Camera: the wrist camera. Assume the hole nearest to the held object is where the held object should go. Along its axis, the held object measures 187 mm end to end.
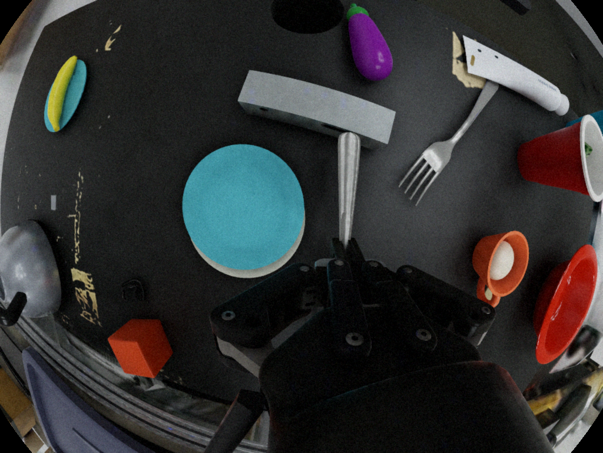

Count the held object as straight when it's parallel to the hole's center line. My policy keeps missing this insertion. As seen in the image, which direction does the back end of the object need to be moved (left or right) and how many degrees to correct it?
Left, 13.6 degrees

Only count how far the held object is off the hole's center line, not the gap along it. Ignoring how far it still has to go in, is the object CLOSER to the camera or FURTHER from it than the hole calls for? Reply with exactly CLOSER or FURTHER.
CLOSER

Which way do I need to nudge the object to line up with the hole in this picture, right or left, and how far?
Left, 9 mm

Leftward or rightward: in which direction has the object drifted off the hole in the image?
Rightward

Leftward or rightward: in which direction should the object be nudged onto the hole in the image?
Leftward
